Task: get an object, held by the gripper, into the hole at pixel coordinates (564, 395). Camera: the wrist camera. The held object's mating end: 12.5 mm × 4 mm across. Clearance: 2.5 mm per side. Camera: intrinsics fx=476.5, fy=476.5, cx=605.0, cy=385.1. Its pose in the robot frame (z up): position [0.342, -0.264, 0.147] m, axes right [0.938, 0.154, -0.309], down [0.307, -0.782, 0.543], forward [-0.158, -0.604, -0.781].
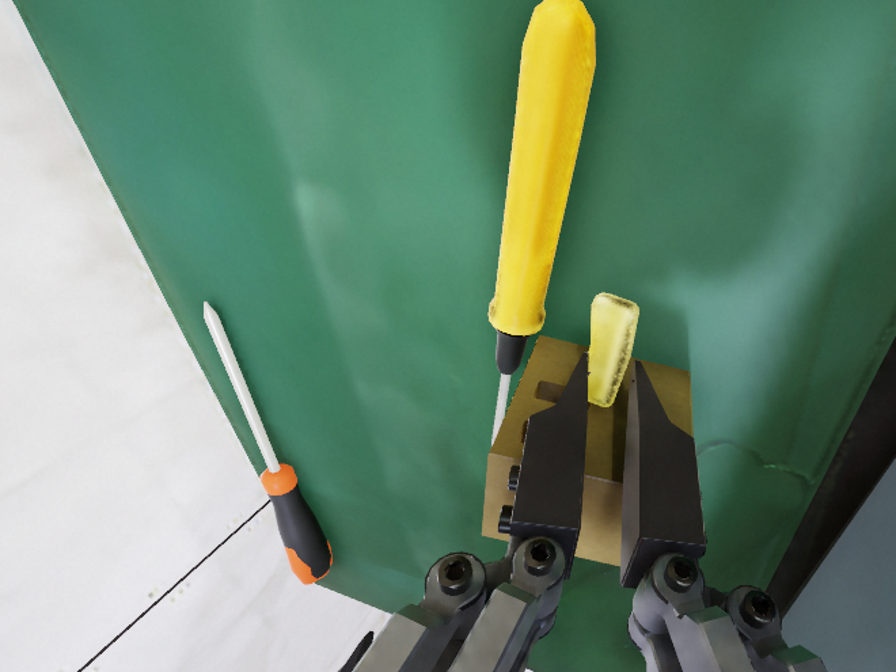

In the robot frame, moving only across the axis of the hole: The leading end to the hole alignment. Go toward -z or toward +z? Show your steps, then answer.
Move to the right ≈ -9.5 mm, along [0.98, -0.05, -0.22]
Move further from the camera ≈ 0.4 mm, along [-0.22, 0.01, -0.98]
z: -9.5 × -0.22 + 0.4 × -0.98 = 1.7 mm
Answer: +z
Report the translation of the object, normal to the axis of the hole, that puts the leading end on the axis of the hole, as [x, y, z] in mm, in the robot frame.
[-9.3, 0.5, 1.7]
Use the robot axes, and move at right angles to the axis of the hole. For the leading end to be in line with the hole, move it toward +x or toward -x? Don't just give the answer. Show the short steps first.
Move to the right ≈ -9.5 mm, along [0.98, -0.05, -0.22]
Move further from the camera ≈ 0.4 mm, along [-0.22, 0.01, -0.98]
x: -9.5 × 0.98 + 0.4 × -0.22 = -9.4 mm
Answer: -x
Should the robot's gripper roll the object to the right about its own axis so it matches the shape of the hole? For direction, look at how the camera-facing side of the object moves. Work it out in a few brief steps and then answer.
Across its leading end, its midline runs from x=578, y=395 to x=611, y=406
Matched to the hole, that would run from x=578, y=396 to x=611, y=404
So it's rolled about 8° to the left
Answer: yes
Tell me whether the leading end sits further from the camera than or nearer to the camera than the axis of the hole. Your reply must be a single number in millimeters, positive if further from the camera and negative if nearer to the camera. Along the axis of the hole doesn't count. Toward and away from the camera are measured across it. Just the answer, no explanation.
-0.4
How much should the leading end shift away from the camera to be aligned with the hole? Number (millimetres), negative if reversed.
0.4
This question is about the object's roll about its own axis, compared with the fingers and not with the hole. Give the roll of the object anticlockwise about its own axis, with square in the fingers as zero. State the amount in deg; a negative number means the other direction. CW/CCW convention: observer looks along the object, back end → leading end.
-13
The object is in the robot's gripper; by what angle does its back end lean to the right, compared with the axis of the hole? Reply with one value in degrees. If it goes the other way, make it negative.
0
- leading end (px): x=594, y=400
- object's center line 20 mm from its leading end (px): x=608, y=347
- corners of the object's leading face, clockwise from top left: x=580, y=391, x=612, y=402, x=609, y=410, x=576, y=399
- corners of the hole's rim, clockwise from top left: x=539, y=379, x=593, y=392, x=589, y=411, x=532, y=397
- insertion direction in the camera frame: [-0.21, 0.76, 0.61]
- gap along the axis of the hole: 0.9 mm
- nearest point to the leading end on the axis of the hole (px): x=564, y=393
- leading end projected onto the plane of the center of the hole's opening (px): x=594, y=403
